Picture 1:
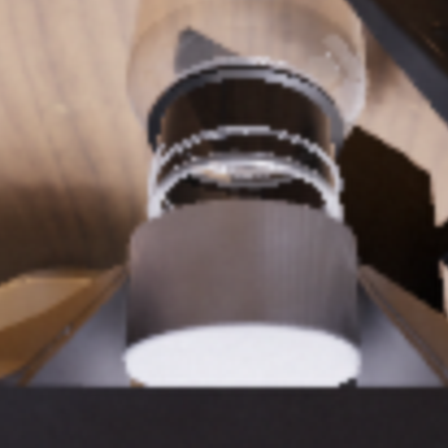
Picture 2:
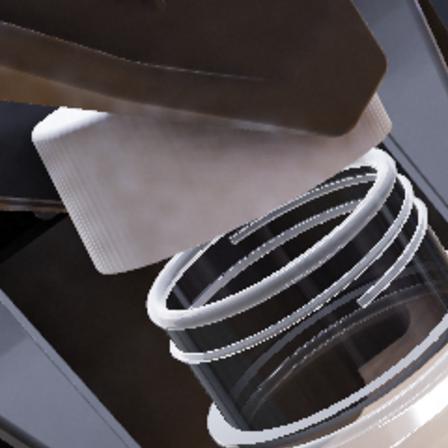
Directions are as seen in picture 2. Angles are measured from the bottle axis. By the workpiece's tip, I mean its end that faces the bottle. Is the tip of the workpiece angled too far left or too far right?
Too far left

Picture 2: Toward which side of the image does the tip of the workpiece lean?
Left

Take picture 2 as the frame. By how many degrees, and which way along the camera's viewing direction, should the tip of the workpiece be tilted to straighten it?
8° away from the camera

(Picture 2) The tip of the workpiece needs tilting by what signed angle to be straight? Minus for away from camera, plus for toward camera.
-8°
